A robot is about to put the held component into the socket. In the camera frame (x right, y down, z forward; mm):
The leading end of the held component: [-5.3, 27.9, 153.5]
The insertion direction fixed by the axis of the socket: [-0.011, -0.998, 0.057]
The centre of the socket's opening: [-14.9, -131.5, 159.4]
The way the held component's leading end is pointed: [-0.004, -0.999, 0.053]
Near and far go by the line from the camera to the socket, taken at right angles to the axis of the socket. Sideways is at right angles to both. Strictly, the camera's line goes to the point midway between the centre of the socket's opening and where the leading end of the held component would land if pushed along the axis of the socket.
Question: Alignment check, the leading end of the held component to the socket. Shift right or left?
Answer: Left

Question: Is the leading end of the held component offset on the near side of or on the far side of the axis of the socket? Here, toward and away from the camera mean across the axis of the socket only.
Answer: Far side

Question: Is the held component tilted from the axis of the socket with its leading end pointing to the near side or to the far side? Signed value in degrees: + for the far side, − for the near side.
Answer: -0.3

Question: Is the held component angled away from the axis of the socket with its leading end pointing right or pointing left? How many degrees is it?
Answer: Right, 0.3 deg
